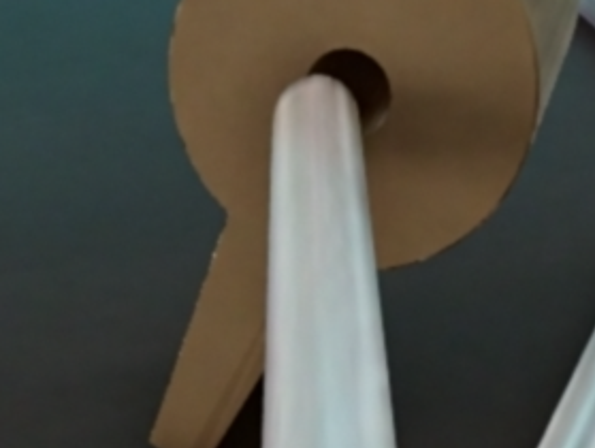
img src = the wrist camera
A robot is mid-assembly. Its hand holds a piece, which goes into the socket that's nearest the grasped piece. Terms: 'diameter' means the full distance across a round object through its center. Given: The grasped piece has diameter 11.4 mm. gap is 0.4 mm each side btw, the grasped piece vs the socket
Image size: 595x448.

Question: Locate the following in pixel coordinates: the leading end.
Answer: (315, 119)

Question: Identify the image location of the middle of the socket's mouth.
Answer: (347, 94)

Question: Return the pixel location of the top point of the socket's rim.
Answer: (350, 48)

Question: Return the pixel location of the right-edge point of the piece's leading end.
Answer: (358, 121)

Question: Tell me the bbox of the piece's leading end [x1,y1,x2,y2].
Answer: [273, 74, 358, 163]

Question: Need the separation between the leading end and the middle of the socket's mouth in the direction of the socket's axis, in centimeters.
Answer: 0.7 cm

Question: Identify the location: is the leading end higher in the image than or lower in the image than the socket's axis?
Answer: Lower

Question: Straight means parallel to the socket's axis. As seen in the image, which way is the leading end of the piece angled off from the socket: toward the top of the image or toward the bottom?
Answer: bottom

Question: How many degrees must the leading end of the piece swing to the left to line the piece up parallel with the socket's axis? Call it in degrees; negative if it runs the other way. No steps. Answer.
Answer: -15

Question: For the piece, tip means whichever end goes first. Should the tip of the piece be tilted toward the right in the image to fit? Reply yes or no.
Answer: yes
